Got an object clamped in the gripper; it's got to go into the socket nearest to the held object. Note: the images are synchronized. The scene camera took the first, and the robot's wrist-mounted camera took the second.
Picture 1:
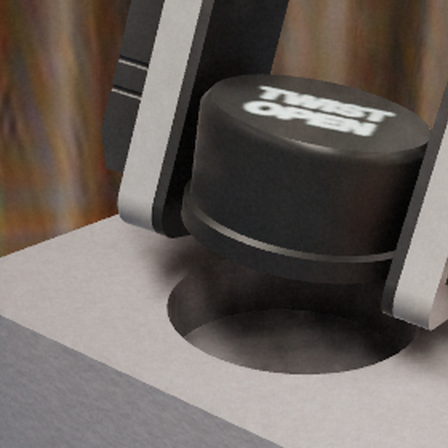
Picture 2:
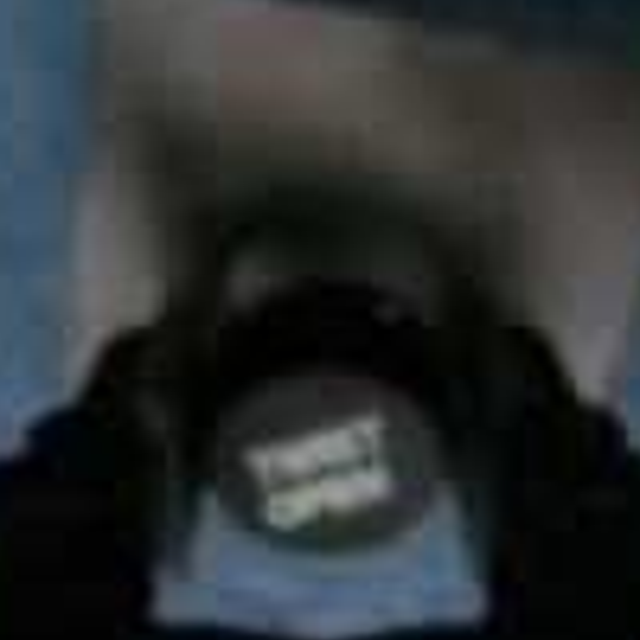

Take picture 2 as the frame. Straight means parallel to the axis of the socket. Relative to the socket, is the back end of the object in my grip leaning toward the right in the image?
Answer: Yes

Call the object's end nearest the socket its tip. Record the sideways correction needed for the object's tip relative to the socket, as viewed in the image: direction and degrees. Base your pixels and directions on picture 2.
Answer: Right, 4°

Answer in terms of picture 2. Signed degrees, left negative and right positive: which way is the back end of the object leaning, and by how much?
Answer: +4°

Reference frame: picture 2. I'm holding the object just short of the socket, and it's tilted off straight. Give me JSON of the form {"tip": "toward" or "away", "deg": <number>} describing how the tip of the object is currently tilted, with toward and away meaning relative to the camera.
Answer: {"tip": "away", "deg": 3}

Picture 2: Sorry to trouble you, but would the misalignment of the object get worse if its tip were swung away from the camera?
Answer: Yes

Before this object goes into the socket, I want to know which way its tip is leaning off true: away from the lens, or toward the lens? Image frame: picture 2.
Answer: Away from the lens
